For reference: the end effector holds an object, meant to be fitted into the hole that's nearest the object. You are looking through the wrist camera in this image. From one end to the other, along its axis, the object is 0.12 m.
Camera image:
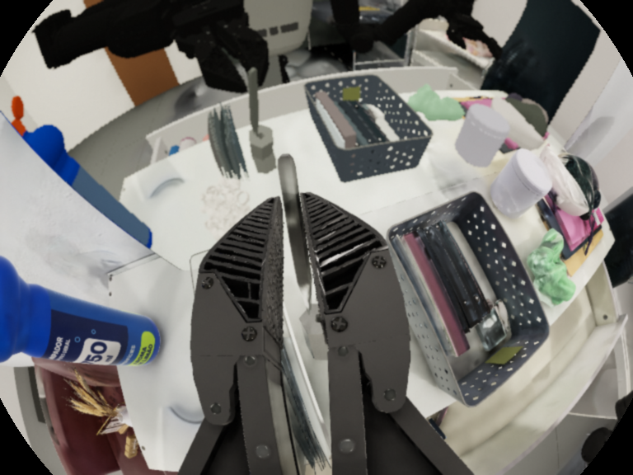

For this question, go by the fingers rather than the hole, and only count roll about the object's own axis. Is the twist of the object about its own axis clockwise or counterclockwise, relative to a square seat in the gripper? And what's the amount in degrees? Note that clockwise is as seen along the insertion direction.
Hard to tell from this view: probably between 39.0° clockwise and 4.0° clockwise. A closer look or another angle would help.
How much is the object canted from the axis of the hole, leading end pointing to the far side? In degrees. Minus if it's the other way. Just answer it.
1.7
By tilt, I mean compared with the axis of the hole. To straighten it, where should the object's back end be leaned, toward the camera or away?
It should be leaned away from the camera.
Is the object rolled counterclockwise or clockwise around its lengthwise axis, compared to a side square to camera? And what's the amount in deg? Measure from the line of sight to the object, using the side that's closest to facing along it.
Unclear from this view: somewhere between 39.0° clockwise and 3.0° clockwise. I'd look again from closer, or from another side.
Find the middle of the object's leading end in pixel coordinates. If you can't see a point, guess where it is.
[309, 311]
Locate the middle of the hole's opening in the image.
[320, 318]
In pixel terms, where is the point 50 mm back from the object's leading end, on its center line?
[301, 265]
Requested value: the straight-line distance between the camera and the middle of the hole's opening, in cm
19.6 cm
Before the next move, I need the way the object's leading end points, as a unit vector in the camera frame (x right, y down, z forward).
[0.08, 0.79, 0.61]
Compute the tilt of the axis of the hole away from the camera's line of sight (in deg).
35.2°
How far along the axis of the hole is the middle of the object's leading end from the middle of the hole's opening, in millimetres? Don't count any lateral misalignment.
9 mm
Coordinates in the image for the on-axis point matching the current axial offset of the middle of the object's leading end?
[319, 311]
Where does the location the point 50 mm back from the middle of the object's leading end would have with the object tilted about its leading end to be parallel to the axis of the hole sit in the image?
[300, 264]
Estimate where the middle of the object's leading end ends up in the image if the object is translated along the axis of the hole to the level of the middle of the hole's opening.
[311, 318]
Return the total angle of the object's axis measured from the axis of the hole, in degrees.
2.0°
